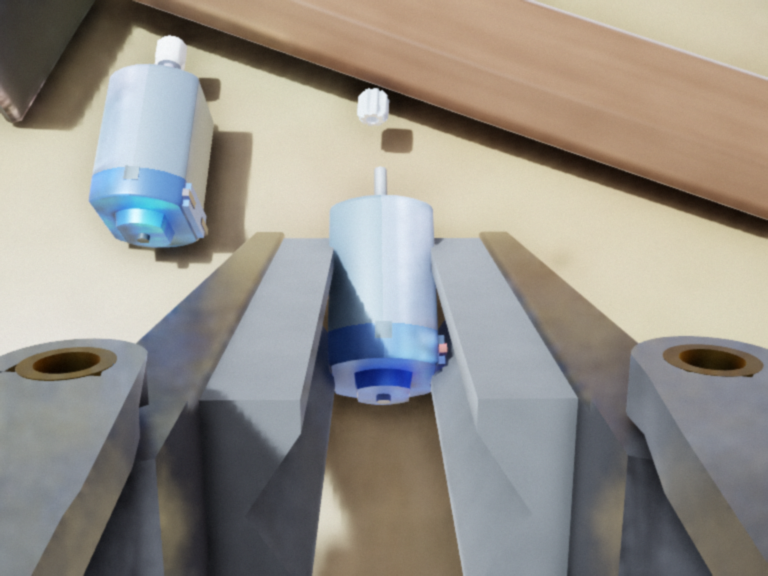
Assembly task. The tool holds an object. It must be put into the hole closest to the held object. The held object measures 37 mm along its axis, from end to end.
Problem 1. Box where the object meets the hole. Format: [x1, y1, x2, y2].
[130, 0, 520, 390]
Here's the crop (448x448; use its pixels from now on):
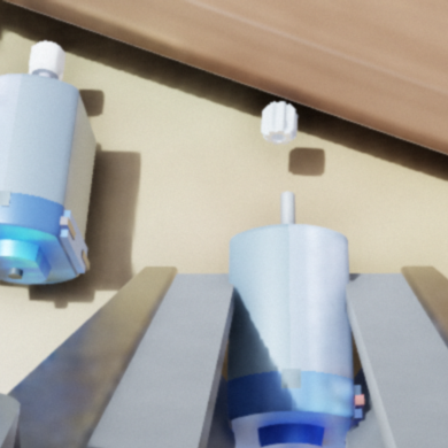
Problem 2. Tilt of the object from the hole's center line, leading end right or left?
Left
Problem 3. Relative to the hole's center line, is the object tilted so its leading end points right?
No
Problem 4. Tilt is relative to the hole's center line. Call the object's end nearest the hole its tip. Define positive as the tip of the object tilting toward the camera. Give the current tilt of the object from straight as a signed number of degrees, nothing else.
-2
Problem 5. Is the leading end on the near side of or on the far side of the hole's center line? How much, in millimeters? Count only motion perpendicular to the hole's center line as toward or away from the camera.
9 mm to the near side
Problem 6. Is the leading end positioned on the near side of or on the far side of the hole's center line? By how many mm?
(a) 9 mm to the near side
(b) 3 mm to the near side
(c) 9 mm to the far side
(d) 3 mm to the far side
a
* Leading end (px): (287,193)
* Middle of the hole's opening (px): (278,137)
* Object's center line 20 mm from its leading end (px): (289,331)
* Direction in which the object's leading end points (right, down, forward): [-0.01, -0.92, 0.40]
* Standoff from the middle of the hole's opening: 14 mm
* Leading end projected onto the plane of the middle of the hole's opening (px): (293,104)
